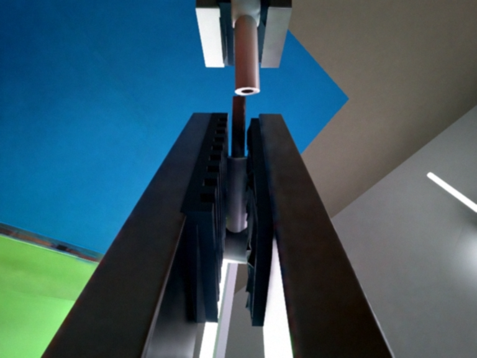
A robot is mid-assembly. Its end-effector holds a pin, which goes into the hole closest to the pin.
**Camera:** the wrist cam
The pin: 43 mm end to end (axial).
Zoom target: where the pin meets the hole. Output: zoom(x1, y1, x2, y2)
zoom(150, 10, 360, 220)
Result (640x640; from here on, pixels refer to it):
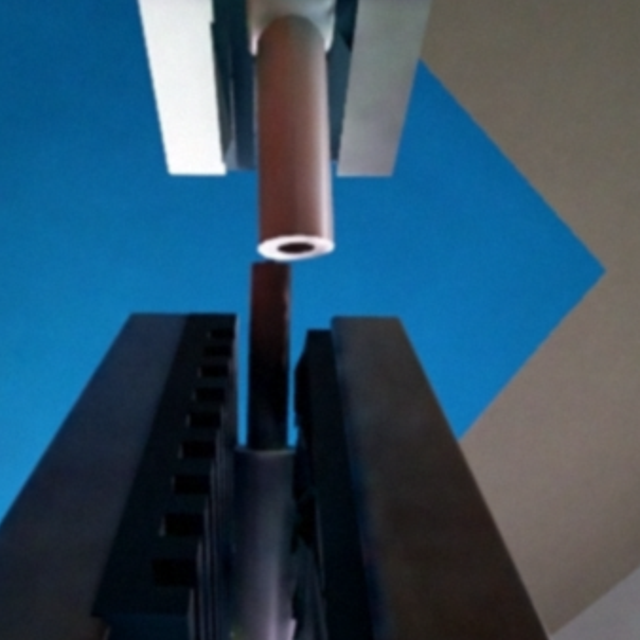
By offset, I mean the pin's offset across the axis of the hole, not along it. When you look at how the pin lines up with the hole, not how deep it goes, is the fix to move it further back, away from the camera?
Yes
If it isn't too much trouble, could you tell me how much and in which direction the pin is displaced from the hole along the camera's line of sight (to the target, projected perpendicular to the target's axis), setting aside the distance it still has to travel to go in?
6.1 mm toward the camera
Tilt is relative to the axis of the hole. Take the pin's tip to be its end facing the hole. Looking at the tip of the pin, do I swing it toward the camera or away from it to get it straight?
Away
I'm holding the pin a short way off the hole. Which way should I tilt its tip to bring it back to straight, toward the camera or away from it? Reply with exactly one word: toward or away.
away
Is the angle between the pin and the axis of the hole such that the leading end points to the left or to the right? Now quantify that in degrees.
0 deg
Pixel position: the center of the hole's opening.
[296, 246]
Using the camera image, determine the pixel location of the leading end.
[271, 259]
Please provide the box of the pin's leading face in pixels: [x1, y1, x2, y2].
[250, 257, 291, 261]
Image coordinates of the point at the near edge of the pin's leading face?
[270, 257]
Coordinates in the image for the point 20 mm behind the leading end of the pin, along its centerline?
[265, 510]
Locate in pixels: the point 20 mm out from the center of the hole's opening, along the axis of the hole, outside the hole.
[292, 480]
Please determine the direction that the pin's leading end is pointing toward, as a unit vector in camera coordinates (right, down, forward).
[0.02, -0.98, -0.21]
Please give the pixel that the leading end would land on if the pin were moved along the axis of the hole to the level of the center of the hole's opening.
[271, 219]
